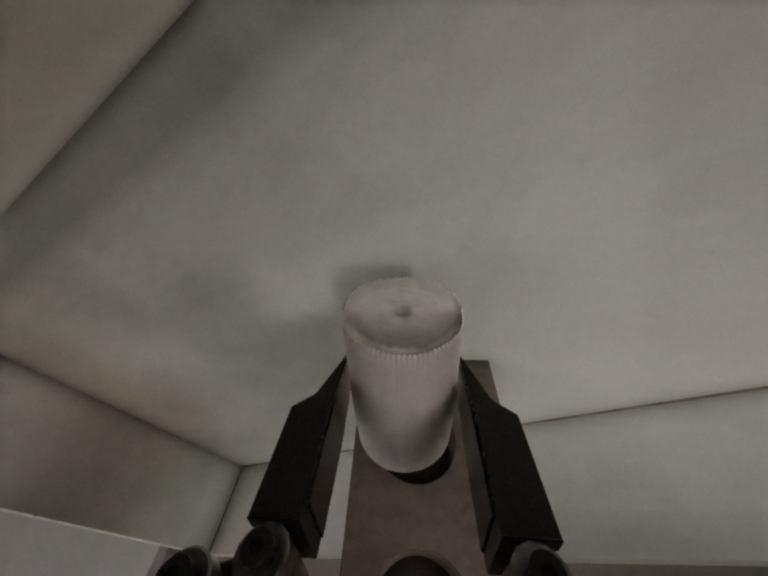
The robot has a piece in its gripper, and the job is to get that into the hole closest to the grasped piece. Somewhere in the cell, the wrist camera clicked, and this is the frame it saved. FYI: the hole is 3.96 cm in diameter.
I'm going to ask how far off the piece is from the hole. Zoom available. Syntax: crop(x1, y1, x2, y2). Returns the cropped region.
crop(250, 236, 590, 576)
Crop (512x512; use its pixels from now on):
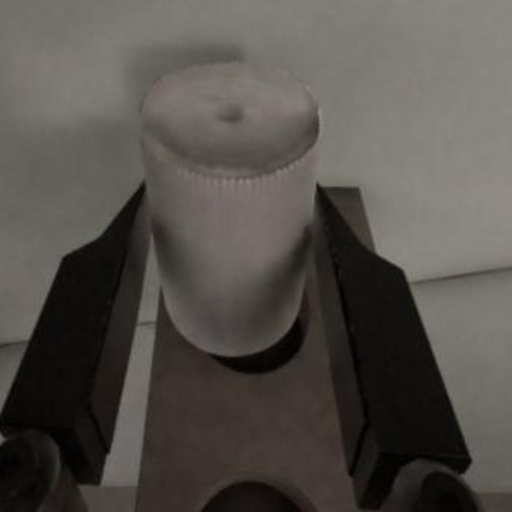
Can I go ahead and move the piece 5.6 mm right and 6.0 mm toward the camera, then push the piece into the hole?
Not yet. That move goes the wrong way. Swing the piece's rear end 6° toward the camera, pivoting on its leading end. Shift the piece 5.6 mm right and 6.0 mm away from the camera. Then push it straight in.
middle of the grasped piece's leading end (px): (231, 285)
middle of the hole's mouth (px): (249, 303)
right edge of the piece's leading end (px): (300, 291)
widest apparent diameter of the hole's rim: 130 px
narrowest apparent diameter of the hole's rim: 118 px
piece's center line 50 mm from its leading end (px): (228, 155)
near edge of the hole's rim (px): (246, 373)
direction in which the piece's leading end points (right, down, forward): [0.05, 0.82, 0.57]
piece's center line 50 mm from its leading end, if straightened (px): (232, 177)
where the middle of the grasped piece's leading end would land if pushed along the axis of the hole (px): (230, 320)
